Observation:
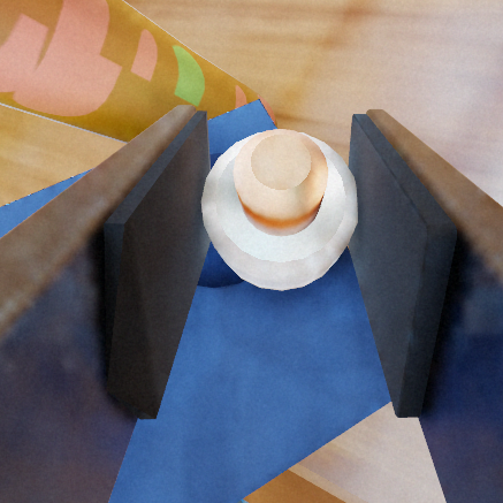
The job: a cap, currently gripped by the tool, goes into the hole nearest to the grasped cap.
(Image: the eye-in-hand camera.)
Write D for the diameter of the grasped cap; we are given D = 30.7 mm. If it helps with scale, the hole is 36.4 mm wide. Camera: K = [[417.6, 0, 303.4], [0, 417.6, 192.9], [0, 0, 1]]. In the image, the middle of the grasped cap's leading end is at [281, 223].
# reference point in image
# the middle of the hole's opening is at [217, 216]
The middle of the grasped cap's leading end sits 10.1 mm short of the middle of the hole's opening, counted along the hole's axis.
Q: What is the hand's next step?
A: Tilt the cap's rear end 2.2° further from the camera, pivoting on its leading end. Shift the cap 14.8 mm to the left and 8.3 mm further from the camera. Then push it straight in.
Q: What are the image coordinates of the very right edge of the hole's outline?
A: [287, 202]
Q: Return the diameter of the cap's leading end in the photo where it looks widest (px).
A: 132 px
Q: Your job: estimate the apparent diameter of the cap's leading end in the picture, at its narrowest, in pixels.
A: 126 px
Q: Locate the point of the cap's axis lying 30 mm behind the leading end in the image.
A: [281, 176]
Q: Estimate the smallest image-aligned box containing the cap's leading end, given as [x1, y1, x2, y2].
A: [215, 162, 346, 290]
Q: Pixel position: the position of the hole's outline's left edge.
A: [145, 230]
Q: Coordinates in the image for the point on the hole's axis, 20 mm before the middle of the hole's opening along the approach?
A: [206, 186]
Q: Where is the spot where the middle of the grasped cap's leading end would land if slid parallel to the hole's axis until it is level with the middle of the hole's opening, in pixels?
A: [280, 235]
